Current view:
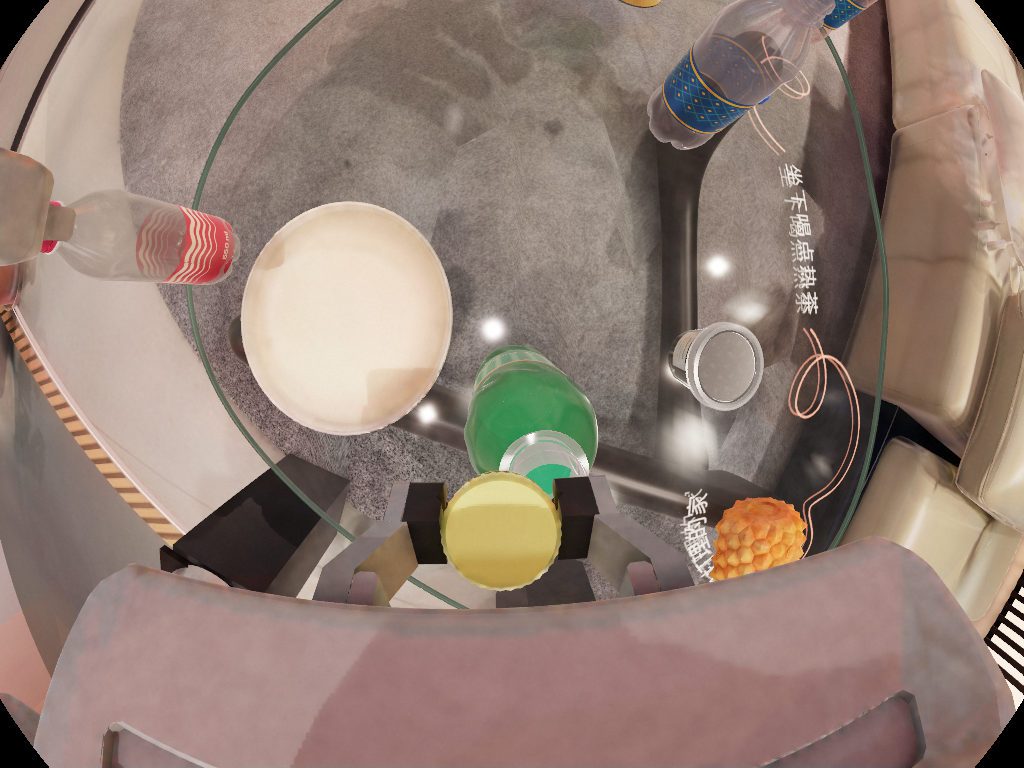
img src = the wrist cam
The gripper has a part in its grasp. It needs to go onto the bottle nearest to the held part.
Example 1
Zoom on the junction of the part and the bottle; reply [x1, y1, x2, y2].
[350, 380, 650, 680]
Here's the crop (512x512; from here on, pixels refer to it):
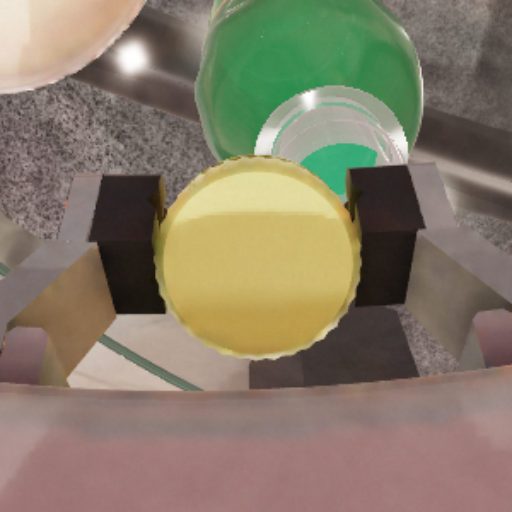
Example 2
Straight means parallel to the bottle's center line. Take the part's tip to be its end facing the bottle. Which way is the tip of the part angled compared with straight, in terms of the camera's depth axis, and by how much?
Away from the camera, 20°
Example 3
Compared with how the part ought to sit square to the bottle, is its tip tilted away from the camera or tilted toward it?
Away from the camera
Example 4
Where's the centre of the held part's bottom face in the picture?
[257, 244]
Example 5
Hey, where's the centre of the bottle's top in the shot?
[342, 196]
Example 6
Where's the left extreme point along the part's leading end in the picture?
[167, 258]
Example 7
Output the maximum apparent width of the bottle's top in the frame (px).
134 px
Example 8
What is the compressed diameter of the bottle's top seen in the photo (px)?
118 px
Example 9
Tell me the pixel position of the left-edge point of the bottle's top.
[275, 208]
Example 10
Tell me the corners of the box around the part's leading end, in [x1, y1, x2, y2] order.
[166, 154, 348, 331]
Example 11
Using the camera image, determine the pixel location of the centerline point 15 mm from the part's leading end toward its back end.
[257, 260]
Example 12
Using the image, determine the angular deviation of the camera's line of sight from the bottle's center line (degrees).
26 deg
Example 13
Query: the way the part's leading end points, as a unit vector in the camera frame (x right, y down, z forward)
[-0.03, 0.18, 0.98]
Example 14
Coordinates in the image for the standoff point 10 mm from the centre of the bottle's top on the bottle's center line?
[350, 219]
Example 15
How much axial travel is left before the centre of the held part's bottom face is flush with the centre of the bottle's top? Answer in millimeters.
14.5 mm
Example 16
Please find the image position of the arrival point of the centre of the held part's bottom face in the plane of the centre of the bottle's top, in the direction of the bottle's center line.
[256, 207]
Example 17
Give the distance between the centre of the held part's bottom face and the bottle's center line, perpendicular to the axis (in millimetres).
16.4 mm
